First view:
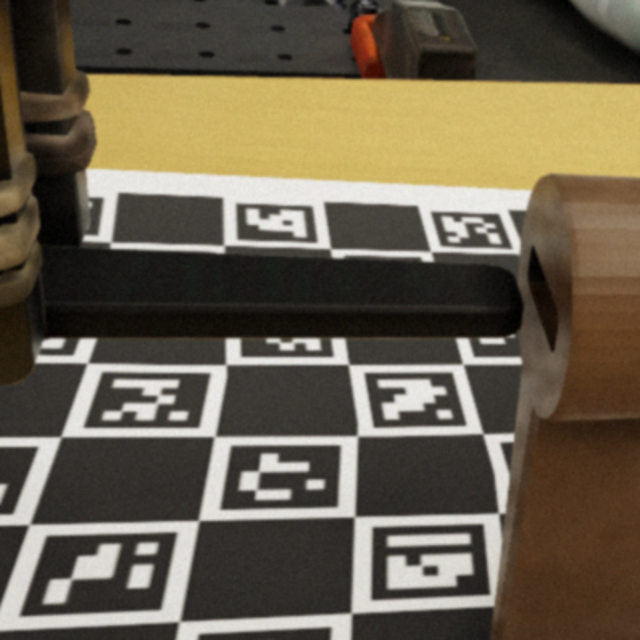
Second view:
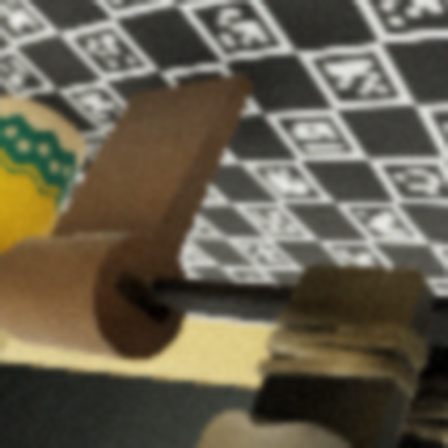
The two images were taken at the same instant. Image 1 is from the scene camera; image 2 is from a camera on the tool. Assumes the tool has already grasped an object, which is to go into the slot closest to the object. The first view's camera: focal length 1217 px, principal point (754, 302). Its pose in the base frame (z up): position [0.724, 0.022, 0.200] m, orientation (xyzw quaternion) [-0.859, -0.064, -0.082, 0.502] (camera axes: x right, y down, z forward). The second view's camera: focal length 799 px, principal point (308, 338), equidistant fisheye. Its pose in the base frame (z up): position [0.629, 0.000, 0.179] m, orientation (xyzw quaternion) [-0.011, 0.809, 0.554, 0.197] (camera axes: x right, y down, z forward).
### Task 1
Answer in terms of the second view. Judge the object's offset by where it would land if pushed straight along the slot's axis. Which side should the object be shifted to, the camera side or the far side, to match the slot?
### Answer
The camera side, 4.9 mm.
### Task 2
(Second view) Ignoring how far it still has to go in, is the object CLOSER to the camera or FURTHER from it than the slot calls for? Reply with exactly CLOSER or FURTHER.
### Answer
FURTHER
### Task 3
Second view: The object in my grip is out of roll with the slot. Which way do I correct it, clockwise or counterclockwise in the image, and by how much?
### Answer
Clockwise, by 7°.
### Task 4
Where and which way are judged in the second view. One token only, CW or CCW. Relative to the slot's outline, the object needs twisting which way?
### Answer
CW
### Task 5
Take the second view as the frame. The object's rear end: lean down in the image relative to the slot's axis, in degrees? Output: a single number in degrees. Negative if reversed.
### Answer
1
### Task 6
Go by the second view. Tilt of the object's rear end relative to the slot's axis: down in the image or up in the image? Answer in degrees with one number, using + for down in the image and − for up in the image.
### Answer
1
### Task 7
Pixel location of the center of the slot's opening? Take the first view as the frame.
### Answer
(542, 297)
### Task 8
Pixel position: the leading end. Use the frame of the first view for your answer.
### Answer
(519, 299)
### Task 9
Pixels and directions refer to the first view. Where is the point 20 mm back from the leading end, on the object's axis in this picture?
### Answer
(327, 295)
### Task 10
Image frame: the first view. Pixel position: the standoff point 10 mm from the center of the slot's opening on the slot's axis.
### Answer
(446, 296)
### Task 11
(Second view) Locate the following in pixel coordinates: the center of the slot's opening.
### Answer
(143, 297)
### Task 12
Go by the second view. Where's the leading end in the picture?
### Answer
(165, 295)
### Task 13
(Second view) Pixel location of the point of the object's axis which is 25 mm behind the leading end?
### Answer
(255, 303)
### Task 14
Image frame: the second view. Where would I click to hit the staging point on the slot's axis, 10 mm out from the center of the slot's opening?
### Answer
(176, 300)
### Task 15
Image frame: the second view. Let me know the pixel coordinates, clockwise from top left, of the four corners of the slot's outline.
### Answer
(123, 267), (171, 305), (162, 326), (113, 289)
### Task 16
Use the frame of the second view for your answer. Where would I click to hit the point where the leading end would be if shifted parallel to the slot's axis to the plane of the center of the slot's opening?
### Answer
(161, 295)
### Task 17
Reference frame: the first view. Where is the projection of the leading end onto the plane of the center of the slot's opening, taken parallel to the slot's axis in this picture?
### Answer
(532, 300)
